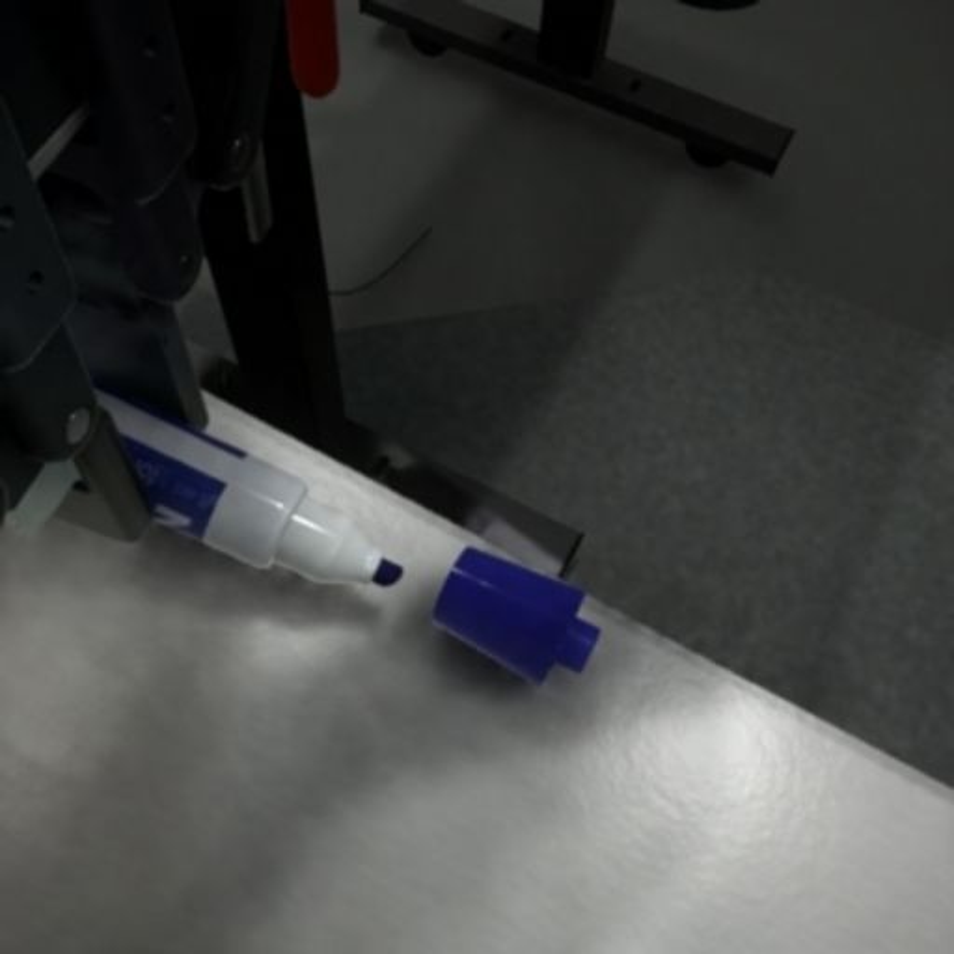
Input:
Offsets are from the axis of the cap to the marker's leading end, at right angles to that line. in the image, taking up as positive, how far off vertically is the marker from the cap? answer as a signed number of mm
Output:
-2.9 mm
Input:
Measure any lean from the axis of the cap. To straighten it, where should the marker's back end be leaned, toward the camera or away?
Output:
It should be leaned away from the camera.
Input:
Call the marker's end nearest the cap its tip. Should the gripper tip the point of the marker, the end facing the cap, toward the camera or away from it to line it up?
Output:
Toward the camera
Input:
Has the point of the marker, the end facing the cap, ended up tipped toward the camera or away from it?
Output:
Away from it
